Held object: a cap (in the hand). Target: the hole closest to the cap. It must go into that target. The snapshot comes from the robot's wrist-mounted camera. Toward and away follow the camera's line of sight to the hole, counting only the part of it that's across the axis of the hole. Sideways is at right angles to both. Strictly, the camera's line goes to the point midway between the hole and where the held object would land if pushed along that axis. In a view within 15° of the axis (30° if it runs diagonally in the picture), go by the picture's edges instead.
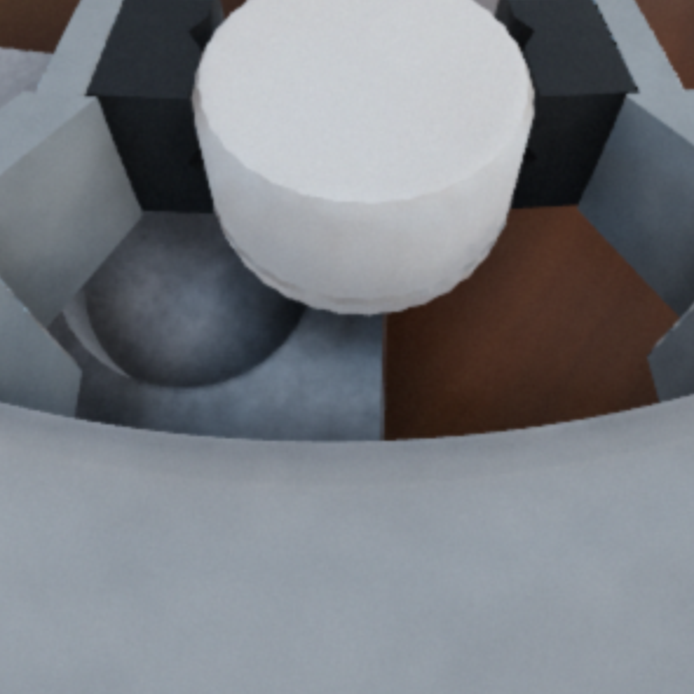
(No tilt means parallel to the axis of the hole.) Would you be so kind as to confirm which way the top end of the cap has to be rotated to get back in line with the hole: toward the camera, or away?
Toward

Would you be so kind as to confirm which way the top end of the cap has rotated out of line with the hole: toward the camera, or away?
Away

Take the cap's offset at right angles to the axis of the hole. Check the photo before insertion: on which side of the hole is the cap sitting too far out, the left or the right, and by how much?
The right, 22 mm

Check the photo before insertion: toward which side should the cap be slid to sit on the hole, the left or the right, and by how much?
The left, 22 mm

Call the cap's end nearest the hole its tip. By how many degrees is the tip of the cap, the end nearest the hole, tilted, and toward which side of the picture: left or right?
3° to the left

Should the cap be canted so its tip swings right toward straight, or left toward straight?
Right
